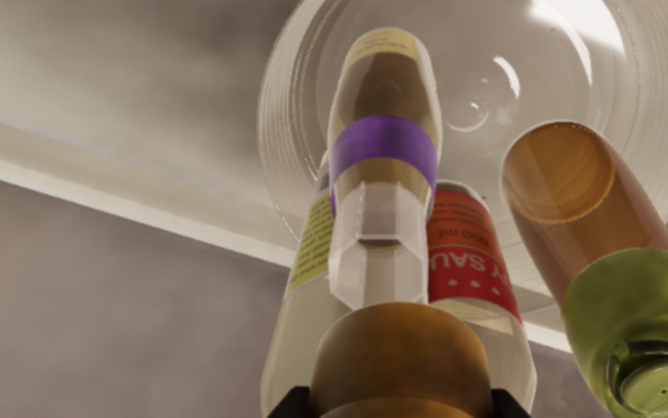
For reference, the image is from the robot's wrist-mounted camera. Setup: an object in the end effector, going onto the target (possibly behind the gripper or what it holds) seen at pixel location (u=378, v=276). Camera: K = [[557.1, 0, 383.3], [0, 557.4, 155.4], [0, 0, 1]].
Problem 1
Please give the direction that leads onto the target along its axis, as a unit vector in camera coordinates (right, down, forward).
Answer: [0.02, -0.43, 0.90]
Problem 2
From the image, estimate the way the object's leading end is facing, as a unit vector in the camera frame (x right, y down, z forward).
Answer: [0.04, -0.51, 0.86]
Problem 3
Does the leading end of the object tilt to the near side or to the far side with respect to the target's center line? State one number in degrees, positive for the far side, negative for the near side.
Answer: -5.1
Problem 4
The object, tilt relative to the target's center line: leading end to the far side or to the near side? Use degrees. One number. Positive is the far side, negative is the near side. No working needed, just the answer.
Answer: -5.1
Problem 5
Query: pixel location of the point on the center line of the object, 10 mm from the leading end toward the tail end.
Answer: (400, 405)
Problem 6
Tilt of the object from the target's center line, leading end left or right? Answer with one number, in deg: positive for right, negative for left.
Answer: +1.0
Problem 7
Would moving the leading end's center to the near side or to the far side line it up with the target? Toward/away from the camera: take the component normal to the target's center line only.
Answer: Far side
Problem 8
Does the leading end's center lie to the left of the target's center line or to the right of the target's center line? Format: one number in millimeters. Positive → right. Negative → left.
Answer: +5.6
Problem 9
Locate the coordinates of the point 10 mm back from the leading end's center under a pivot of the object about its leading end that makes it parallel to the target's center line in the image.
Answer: (401, 402)
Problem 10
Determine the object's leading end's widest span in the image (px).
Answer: 169
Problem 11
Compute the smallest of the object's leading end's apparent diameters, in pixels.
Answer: 114
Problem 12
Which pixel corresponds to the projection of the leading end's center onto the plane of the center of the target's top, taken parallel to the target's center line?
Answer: (399, 251)
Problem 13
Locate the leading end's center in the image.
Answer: (400, 361)
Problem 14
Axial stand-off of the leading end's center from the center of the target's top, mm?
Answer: 37.9 mm
